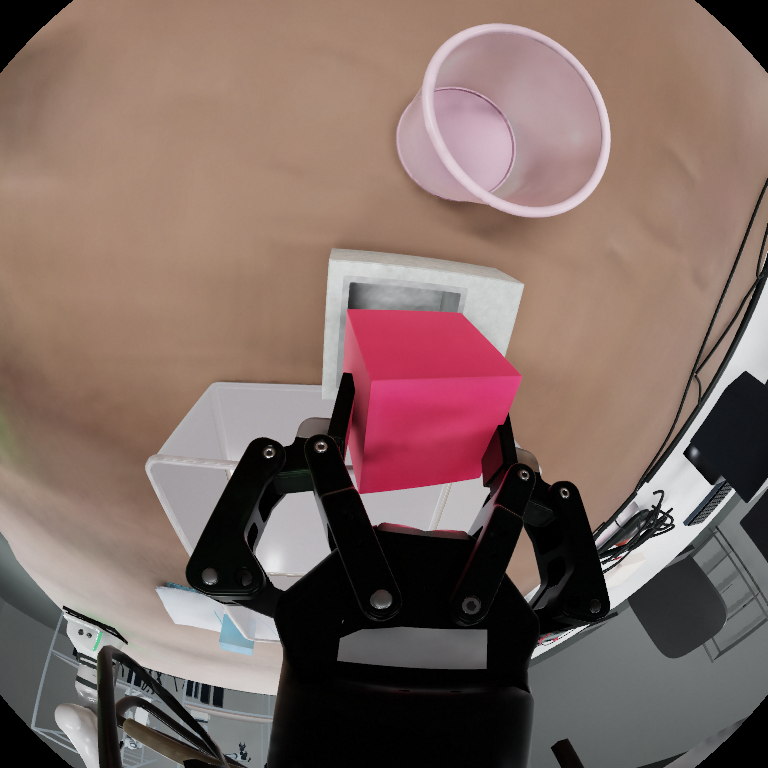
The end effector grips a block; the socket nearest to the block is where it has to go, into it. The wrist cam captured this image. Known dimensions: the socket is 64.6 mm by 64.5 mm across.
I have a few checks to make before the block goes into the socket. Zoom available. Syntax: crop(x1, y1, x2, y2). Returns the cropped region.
crop(260, 190, 530, 460)
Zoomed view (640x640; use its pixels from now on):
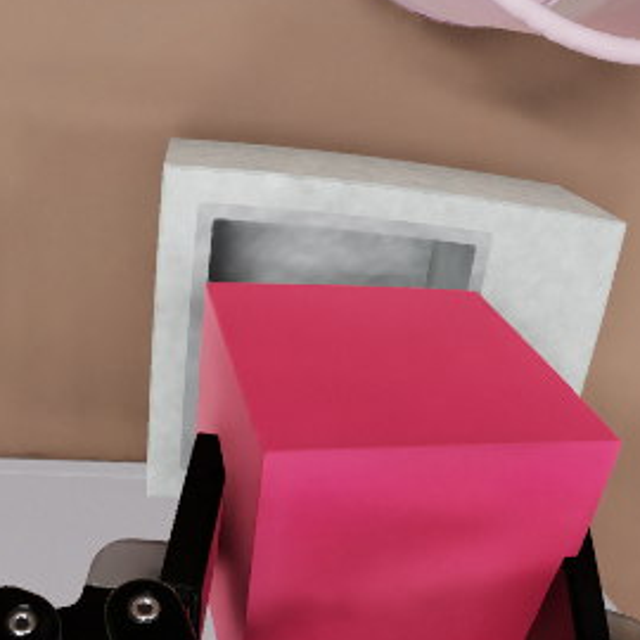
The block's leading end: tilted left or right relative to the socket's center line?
left
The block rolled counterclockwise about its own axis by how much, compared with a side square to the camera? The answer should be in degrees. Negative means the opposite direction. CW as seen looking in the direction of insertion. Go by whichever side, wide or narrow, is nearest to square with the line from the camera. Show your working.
Across its leading end, its midline runs from (196, 410) to (449, 406)
Square to the camera, that would run from (211, 466) to (447, 348)
So it's rolled about 30° clockwise
Final answer: -30
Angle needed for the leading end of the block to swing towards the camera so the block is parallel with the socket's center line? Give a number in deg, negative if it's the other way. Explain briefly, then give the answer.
Leading end at (329, 407)
50 mm back along its center line: (399, 549)
If it were straight, that would be at (370, 534)
The difference has a component of 25.6 px farther from the camera
At about 4.31 px/mm, that's 25.6 / 4.31 = 5.9 mm
Its tail end leans asin(5.9 / 50) = 7° that way, so its leading end points closer to the camera
Final answer: -7
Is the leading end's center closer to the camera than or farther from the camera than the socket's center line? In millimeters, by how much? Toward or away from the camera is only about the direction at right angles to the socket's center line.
3.3 mm farther
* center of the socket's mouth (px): (330, 354)
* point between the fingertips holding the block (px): (388, 476)
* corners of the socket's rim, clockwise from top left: (212, 218), (476, 245), (428, 470), (193, 459)
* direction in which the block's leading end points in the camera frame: [-0.22, -0.57, 0.79]
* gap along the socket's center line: 20.0 mm
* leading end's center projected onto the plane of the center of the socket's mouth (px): (317, 371)
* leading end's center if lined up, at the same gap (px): (344, 388)
